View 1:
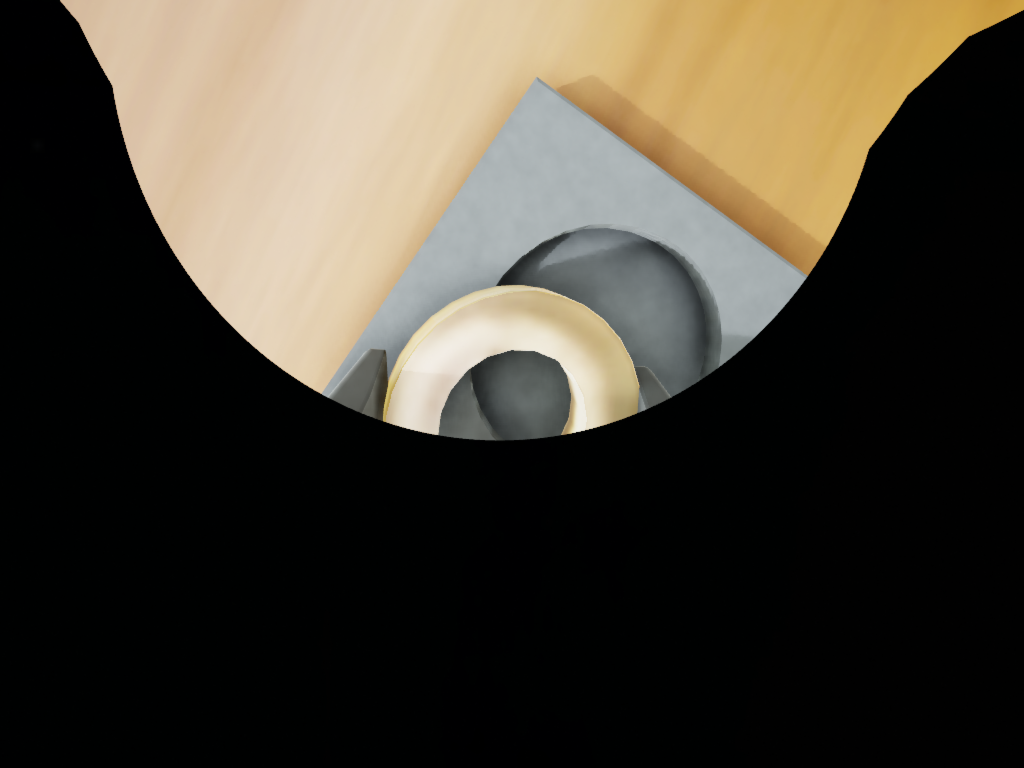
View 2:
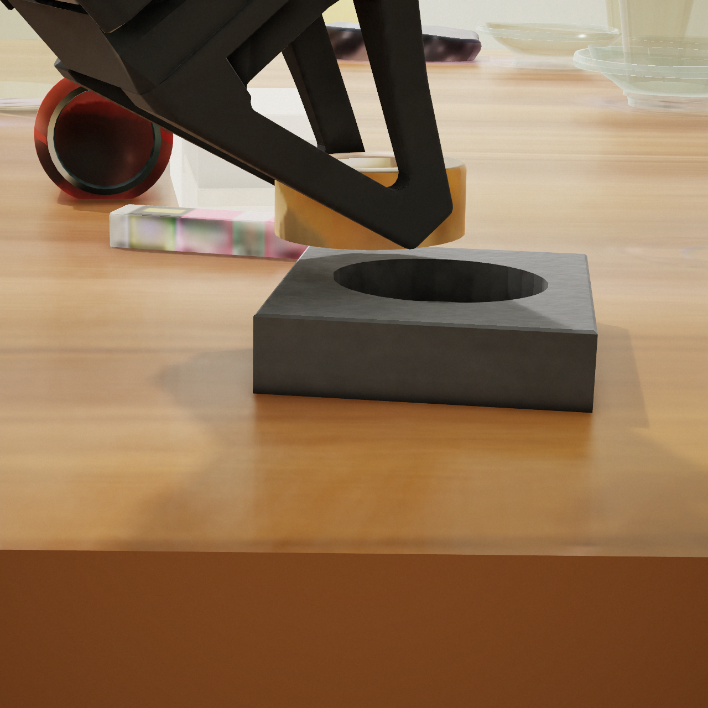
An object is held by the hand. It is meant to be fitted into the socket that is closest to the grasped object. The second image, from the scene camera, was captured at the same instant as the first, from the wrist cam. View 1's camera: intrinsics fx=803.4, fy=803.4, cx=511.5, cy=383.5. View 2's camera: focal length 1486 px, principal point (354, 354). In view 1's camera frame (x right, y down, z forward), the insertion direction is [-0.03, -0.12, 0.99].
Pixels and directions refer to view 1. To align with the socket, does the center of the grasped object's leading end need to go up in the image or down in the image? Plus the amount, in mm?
up, 9.3 mm
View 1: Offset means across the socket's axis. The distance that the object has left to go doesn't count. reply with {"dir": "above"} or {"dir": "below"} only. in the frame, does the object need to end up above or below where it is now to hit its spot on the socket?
{"dir": "above"}
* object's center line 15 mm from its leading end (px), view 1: (502, 422)
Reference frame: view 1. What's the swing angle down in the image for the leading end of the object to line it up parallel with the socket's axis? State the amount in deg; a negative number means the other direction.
2
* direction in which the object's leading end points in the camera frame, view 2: [0.01, 0.96, 0.28]
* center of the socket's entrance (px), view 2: (439, 279)
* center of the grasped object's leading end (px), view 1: (501, 407)
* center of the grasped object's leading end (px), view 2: (369, 232)
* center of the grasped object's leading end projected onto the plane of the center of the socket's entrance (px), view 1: (500, 400)
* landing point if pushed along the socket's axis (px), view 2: (368, 267)
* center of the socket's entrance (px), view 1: (595, 353)
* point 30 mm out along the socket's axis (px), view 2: (444, 153)
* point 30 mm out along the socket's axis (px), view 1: (621, 368)
